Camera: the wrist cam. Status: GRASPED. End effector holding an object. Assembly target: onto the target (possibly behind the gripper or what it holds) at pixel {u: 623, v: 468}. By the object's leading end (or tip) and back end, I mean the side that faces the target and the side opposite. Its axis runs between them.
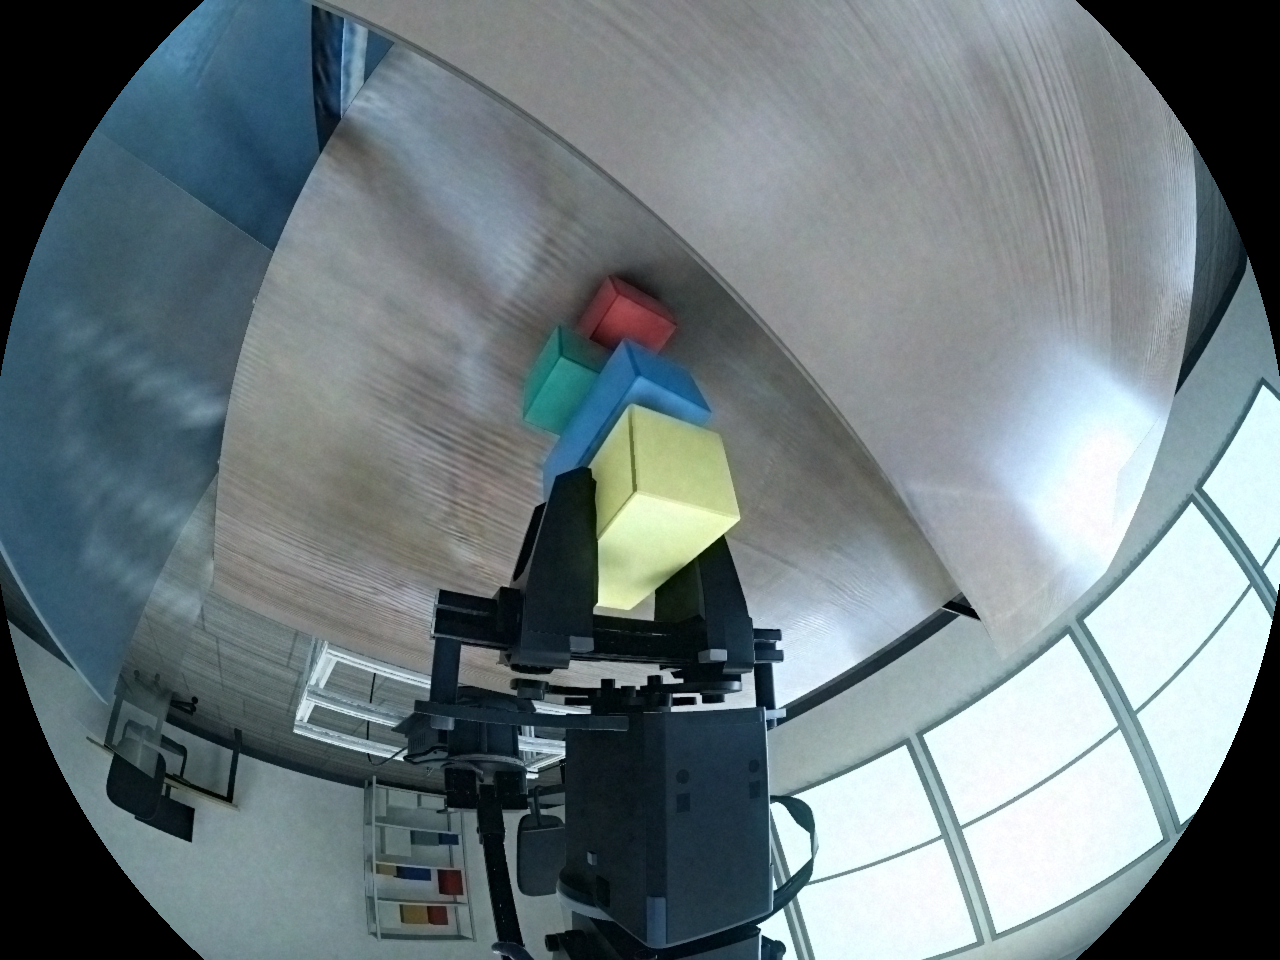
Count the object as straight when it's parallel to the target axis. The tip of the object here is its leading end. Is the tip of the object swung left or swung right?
It's swung right.

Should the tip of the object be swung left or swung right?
It should be swung left.

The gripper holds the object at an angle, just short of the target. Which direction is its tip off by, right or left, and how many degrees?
Right, 9 degrees

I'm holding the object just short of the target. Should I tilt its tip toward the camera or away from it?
Away from the camera.

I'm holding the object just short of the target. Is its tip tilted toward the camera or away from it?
Toward the camera.

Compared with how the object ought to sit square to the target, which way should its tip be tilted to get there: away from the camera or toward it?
Away from the camera

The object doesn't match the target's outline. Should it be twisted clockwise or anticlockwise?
clockwise
